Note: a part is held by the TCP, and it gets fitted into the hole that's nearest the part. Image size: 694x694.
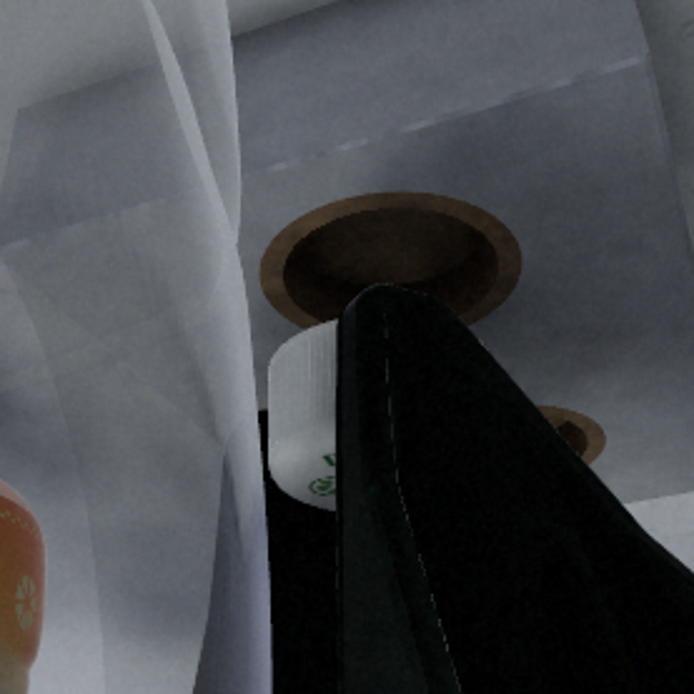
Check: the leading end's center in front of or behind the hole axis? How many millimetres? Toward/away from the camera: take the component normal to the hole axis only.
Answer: 0 mm
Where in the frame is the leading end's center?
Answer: (380, 371)
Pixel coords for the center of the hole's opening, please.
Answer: (390, 275)
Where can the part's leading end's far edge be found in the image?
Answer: (384, 419)
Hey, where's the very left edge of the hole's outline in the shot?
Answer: (283, 282)
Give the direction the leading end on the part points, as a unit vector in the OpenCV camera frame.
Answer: [-0.03, -0.83, 0.55]
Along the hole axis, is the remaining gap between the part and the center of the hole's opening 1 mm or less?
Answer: no
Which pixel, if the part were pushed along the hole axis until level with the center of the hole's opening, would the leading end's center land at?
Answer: (374, 277)
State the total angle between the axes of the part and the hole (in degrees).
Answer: 1.7°
